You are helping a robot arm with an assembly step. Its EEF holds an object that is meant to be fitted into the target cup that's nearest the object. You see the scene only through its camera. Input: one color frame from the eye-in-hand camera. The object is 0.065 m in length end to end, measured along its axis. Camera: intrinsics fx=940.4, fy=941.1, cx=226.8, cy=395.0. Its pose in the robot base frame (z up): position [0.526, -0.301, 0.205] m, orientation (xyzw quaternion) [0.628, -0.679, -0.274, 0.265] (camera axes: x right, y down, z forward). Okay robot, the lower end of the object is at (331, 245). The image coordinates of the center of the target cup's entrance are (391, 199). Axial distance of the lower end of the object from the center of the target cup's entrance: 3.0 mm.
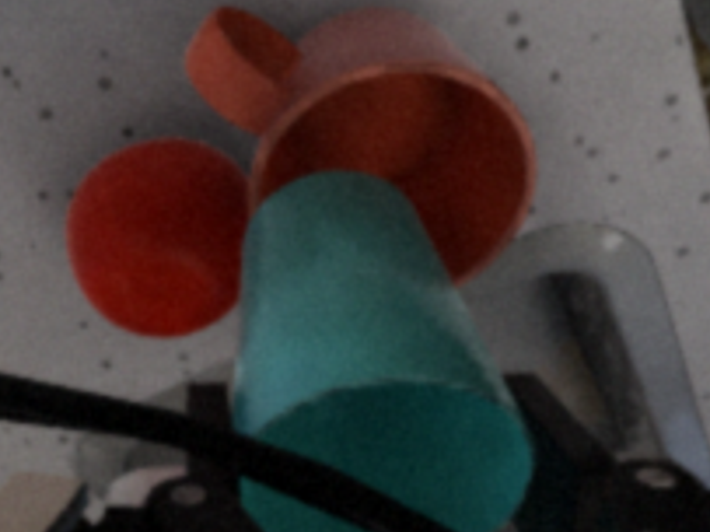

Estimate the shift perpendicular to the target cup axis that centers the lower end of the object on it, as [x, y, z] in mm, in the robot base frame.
[8.2, -12.4, 0.0]

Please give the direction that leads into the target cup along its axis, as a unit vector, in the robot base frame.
[0.00, 0.00, -1.00]

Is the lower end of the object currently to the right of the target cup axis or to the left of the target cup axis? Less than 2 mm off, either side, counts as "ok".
left

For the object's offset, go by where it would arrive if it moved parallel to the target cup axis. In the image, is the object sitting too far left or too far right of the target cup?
Left

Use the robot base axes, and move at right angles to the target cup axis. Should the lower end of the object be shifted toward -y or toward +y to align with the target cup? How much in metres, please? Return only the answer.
-y, 0.012 m

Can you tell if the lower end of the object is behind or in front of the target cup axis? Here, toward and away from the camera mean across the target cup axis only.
behind

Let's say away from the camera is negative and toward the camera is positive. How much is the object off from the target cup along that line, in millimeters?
-6 mm

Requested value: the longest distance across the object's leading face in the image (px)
180 px

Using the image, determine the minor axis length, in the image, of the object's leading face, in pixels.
144 px

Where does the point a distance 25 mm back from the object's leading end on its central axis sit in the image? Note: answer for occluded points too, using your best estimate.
(346, 324)

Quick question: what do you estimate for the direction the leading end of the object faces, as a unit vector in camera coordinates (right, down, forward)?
[-0.04, -0.70, 0.71]

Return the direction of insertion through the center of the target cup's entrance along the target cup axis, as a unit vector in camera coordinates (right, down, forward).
[-0.02, -0.70, 0.71]

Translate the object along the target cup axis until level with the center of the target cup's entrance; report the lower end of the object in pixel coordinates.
(329, 237)

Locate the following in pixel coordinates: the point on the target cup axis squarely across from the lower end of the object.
(393, 208)

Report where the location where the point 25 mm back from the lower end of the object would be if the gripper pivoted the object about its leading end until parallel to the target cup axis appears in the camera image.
(343, 324)
